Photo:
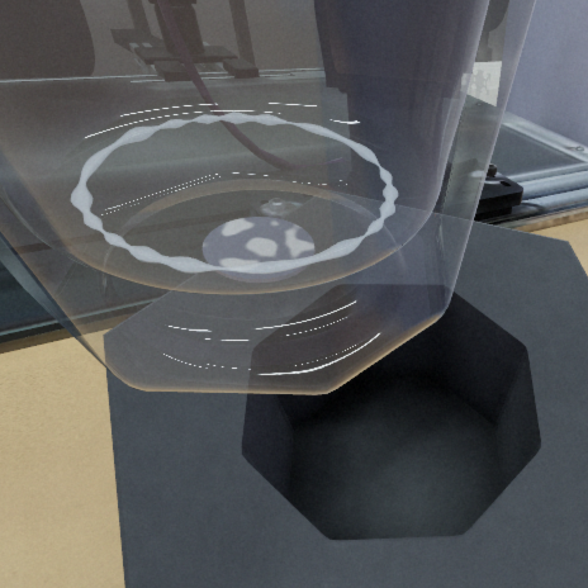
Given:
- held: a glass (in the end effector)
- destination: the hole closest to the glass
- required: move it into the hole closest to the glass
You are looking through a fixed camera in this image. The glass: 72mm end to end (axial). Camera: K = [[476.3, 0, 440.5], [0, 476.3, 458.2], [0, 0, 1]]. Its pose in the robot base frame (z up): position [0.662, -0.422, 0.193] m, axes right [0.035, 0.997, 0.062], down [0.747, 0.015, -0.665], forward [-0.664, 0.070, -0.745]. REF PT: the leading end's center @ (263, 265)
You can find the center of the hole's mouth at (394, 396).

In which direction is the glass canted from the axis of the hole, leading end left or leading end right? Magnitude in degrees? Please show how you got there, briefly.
Leading end at (263, 265)
20 mm back along its center line: (223, 75)
If it were straight, that would be at (202, 97)
The difference has a component of 22.1 px right
At about 11.38 px/mm, that's 22.1 / 11.38 = 1.9 mm
Its tail end leans asin(1.9 / 20) = 5° that way, so its leading end points left
Final answer: left, 5 deg
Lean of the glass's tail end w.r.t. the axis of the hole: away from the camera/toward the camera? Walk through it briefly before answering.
Leading end at (263, 265)
20 mm back along its center line: (223, 75)
If it were straight, that would be at (202, 97)
The difference has a component of 25.9 px away from the camera
At about 6.88 px/mm, that's 25.9 / 6.88 = 3.8 mm
Its tail end leans asin(3.8 / 20) = 11° that way, so its leading end points toward the camera
Final answer: away
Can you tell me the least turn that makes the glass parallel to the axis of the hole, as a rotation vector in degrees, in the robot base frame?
[3, 12, -1]
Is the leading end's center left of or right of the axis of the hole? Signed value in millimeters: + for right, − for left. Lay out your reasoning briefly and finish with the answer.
Leading end at (263, 265), hole at (394, 396)
Gap along the axis ≈ 31.7 mm
Pushed straight in, it lands at (309, 391)
Its miss has a component of 82.1 px left
Scale that way ≈ 5.31 px/mm
Offset = 82.1 / 5.31 = 15.5 mm
Final answer: -15.5
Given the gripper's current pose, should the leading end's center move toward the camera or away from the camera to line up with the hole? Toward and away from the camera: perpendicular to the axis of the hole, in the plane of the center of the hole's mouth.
toward
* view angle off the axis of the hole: 30 deg
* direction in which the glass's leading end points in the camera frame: [-0.12, 0.56, 0.82]
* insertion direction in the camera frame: [-0.07, 0.38, 0.92]
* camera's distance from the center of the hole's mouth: 9.2 cm
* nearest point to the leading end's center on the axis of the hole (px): (389, 275)
